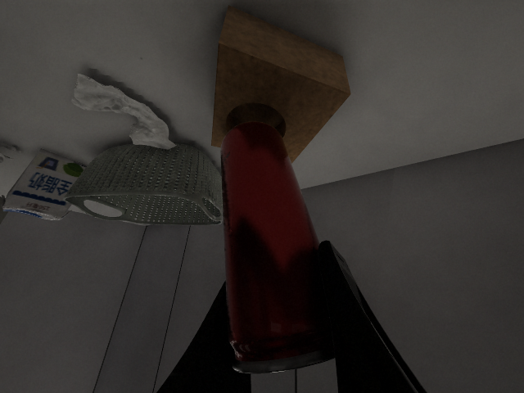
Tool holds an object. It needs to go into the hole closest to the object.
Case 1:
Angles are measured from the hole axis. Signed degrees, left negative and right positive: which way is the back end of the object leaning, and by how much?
+11°

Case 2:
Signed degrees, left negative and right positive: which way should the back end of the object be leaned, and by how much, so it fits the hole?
-11°

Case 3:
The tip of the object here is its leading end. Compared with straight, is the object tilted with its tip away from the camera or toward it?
It's tilted with its tip away from the camera.

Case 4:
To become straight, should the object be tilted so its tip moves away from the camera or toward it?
It should be tilted so its tip moves toward the camera.

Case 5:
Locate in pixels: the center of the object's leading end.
(251, 144)

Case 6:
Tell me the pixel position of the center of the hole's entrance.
(255, 129)

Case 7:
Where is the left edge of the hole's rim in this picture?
(225, 125)

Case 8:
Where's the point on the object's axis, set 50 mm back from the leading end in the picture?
(259, 187)

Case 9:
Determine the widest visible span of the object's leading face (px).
54 px

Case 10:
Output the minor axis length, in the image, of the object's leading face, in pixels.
43 px

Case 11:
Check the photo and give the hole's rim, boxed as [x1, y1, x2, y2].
[225, 102, 285, 148]

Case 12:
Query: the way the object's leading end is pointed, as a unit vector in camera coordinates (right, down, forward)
[-0.16, -0.82, 0.55]

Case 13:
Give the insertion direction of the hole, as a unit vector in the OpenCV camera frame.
[0.05, -0.92, 0.40]

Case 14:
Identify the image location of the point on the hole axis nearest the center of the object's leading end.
(254, 144)

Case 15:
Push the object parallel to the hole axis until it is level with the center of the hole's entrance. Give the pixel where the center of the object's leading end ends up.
(252, 130)
